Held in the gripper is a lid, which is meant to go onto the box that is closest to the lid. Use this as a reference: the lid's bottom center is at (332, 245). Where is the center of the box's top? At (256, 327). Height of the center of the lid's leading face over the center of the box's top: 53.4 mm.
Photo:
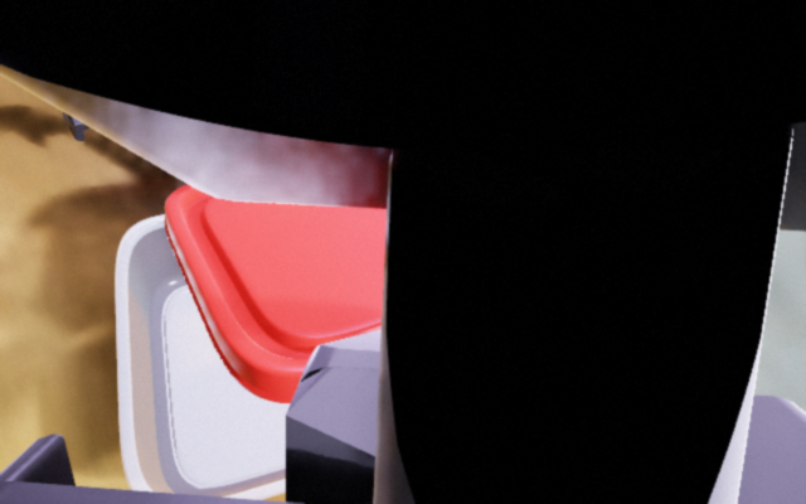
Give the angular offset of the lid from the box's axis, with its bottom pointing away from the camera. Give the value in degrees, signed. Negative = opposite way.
-21.1
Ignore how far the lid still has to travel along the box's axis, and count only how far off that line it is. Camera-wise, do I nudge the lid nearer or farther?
nearer
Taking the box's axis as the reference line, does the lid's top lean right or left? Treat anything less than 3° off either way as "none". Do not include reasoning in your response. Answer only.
Left
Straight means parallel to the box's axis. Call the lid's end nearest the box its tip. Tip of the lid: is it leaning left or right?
Right.
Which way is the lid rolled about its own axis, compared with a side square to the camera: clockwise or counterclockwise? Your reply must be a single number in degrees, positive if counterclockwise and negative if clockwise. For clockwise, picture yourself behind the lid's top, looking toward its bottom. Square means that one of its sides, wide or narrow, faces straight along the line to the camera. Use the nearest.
25.3
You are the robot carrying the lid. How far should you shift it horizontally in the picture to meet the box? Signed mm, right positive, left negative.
-24 mm
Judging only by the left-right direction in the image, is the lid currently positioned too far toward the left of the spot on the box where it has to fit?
No
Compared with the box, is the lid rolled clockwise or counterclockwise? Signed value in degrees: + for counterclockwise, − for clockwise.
9.1
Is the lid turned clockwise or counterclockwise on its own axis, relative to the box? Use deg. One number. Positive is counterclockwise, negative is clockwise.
9.1
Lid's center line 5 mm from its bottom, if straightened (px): (335, 238)
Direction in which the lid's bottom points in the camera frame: [-0.06, 0.85, 0.52]
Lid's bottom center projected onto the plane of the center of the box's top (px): (312, 305)
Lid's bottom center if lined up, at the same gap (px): (267, 267)
